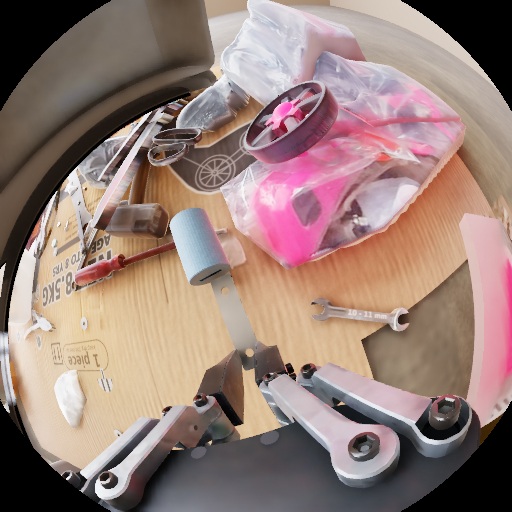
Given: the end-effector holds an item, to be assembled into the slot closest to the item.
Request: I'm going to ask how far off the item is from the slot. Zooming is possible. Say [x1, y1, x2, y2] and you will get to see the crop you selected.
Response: [180, 240, 310, 370]
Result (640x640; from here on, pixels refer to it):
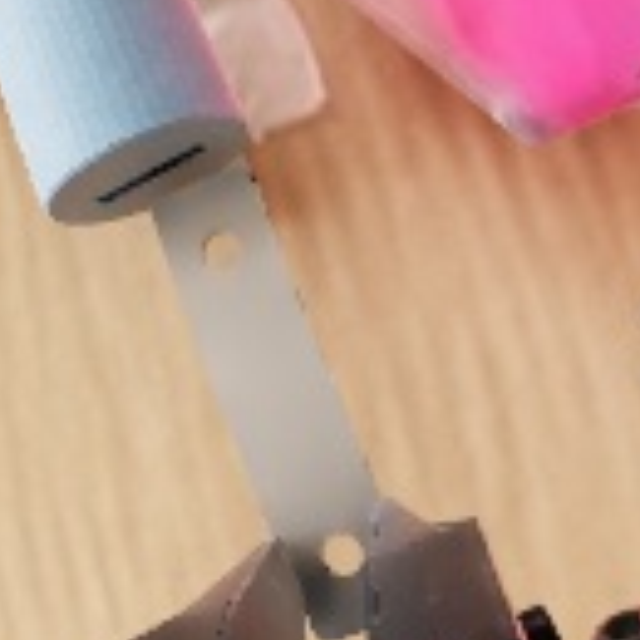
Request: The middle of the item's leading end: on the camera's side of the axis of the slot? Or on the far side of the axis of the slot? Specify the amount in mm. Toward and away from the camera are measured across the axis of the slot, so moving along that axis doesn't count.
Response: Unclear from this view: somewhere between 0 mm and 10 mm to the far side. A closer look or another angle would help.
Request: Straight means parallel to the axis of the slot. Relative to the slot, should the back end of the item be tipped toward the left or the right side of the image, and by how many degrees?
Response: Toward the right side, 4 degrees
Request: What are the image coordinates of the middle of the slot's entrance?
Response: (150, 175)
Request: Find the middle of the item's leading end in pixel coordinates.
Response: (197, 184)
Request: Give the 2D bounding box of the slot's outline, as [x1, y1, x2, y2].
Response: [94, 144, 207, 204]
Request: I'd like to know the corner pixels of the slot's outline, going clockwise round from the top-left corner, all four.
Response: (94, 200), (199, 144), (207, 149), (104, 204)
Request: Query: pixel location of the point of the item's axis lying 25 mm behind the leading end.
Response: (256, 342)
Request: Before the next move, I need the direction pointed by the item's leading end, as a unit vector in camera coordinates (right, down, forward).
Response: [-0.38, -0.85, 0.36]
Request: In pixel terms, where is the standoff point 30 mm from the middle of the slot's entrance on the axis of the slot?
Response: (234, 363)
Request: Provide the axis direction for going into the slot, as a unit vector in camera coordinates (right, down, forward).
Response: [-0.44, -0.84, 0.31]
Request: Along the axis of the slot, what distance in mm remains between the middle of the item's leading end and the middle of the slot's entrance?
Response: 3 mm
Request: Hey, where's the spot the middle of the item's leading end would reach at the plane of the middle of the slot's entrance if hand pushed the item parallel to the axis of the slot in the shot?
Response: (187, 163)
